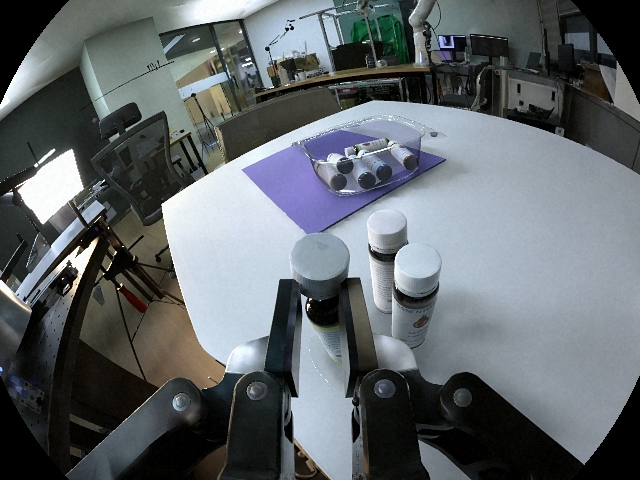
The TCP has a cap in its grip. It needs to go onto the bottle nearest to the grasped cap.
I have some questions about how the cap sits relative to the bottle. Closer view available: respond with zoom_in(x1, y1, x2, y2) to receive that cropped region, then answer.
zoom_in(280, 210, 400, 330)
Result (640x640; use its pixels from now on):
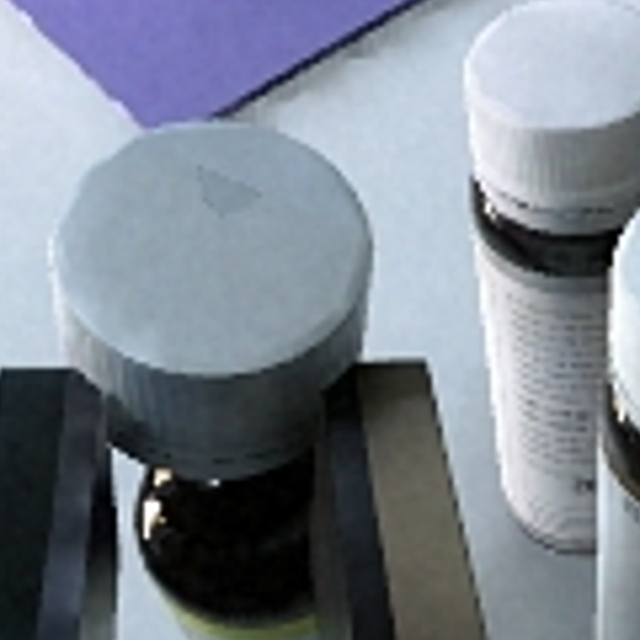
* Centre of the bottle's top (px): (236, 445)
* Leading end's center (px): (212, 349)
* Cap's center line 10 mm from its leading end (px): (212, 270)
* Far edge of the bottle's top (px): (210, 377)
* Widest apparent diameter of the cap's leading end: 293 px
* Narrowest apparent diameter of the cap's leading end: 248 px
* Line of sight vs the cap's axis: 31.7 degrees
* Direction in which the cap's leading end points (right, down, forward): [0.00, 0.65, 0.76]
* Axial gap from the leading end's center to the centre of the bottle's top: 17 mm
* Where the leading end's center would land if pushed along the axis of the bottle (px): (259, 473)
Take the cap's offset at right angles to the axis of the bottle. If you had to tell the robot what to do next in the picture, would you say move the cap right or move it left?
I'd say move it left.
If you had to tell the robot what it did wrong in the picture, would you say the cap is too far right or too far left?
I'd say it's too far right.
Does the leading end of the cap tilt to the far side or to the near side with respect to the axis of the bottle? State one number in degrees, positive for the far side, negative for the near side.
11.8
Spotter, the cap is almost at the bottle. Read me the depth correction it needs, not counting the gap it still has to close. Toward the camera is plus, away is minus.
-4 mm
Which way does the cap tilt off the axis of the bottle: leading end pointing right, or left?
Left
